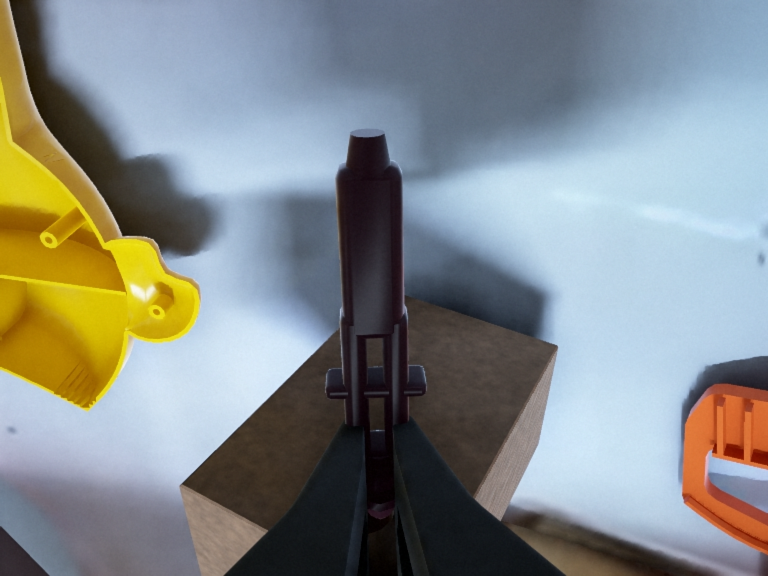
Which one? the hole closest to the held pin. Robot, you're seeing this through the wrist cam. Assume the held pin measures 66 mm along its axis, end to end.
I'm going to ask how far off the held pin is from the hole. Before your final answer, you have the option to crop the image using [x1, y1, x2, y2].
[230, 266, 540, 576]
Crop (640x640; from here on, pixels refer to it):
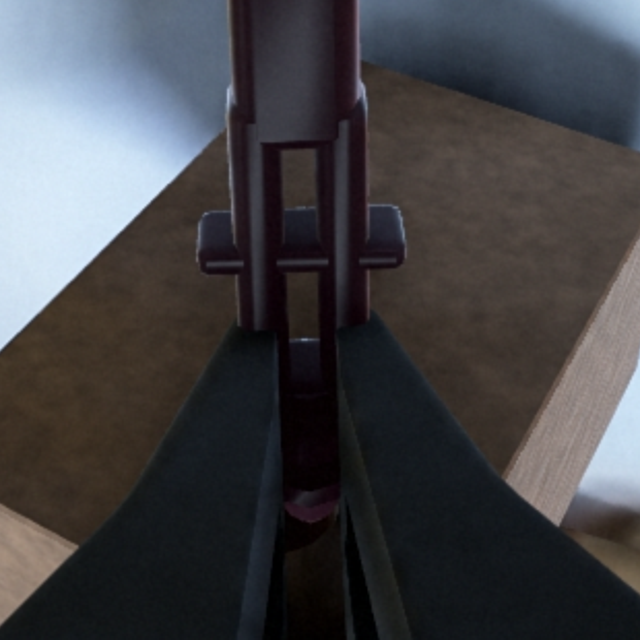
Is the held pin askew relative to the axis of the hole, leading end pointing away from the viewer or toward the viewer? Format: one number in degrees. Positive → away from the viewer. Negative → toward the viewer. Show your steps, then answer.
If it were straight, the held pin would be seen about 37° from end-on
It's seen about 47° from end-on
Its back end leans 47 - 37 = 10° away from the viewer, so its leading end points toward the viewer
Final answer: -10
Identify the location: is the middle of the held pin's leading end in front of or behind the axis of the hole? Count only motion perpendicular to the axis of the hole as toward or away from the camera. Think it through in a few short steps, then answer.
Leading end at [310, 511], hole at [271, 490]
Gap along the axis ≈ 2.5 mm
Pushed straight in, it lands at [310, 530]
Its miss has a component of 40.2 px toward the viewer
Scale that way ≈ 9.76 px/mm
Offset = 40.2 / 9.76 = 4.1 mm
Final answer: In front
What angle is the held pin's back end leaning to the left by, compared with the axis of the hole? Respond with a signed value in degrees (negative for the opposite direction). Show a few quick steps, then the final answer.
Leading end at [310, 511]
30 mm back along its center line: [299, 205]
If it were straight, that would be at [313, 248]
The difference has a component of 12.3 px to the left
At about 13.58 px/mm, that's 12.3 / 13.58 = 0.9 mm
Its back end leans asin(0.9 / 30) = 2° that way, so its leading end points to the right
Final answer: 2
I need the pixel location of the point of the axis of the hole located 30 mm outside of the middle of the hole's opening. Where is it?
[267, 235]
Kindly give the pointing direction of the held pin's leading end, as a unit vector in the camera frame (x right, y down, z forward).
[0.02, 0.91, 0.42]
